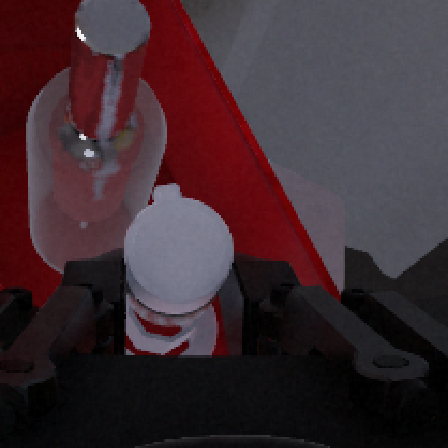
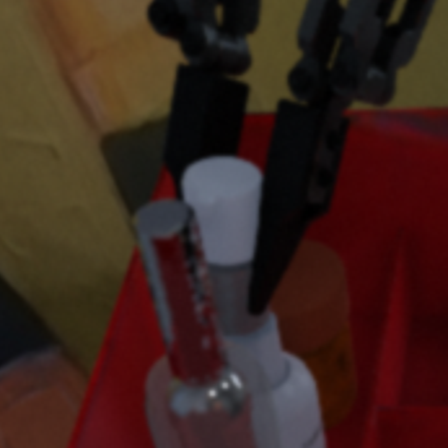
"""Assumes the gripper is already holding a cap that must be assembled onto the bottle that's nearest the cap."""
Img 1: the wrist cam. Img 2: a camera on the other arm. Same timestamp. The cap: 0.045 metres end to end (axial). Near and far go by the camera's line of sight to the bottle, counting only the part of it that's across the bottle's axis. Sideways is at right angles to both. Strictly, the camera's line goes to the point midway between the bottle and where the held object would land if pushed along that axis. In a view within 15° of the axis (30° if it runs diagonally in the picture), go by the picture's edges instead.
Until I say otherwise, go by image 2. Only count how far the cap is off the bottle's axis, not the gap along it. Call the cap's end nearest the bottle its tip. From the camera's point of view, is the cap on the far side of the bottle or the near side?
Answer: The near side
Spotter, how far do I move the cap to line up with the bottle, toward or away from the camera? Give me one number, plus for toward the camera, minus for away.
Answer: -4 mm
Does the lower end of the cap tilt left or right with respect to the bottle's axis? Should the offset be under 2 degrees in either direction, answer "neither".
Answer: left
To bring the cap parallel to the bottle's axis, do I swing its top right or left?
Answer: left
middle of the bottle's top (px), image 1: [164, 306]
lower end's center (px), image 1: [169, 280]
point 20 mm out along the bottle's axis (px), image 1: [174, 288]
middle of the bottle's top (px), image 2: [246, 324]
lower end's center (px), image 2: [231, 315]
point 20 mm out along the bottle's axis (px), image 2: [235, 268]
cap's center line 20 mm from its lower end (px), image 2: [227, 255]
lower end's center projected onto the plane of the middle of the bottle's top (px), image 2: [236, 334]
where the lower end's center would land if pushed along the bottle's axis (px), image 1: [166, 286]
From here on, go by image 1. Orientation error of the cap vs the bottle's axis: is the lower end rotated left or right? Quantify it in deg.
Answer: 1 degree right
